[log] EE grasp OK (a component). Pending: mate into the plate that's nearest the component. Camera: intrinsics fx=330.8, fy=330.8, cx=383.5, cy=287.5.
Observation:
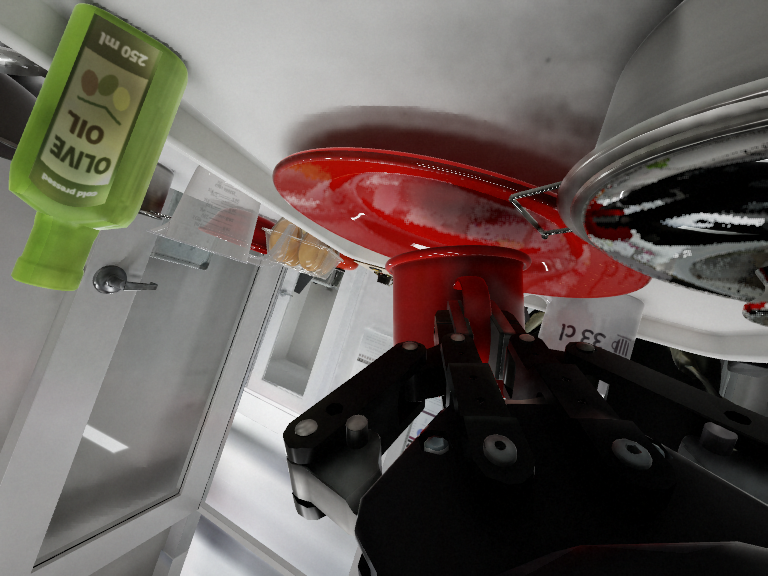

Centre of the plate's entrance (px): (444,247)
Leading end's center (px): (455,261)
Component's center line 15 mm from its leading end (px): (455,283)
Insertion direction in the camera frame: [0.31, -0.95, 0.06]
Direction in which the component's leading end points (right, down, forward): [0.01, -0.99, 0.12]
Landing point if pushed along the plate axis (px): (461,239)
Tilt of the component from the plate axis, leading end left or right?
Left
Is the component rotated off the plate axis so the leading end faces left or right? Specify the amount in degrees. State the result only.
17.7° left
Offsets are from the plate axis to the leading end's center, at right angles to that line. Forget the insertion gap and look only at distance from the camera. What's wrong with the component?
Too close to the camera.
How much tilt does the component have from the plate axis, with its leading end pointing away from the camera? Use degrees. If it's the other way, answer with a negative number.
1.0
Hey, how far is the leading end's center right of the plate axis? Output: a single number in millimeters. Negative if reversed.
10.0
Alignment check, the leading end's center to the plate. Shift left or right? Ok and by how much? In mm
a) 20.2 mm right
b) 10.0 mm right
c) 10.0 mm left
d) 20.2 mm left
c
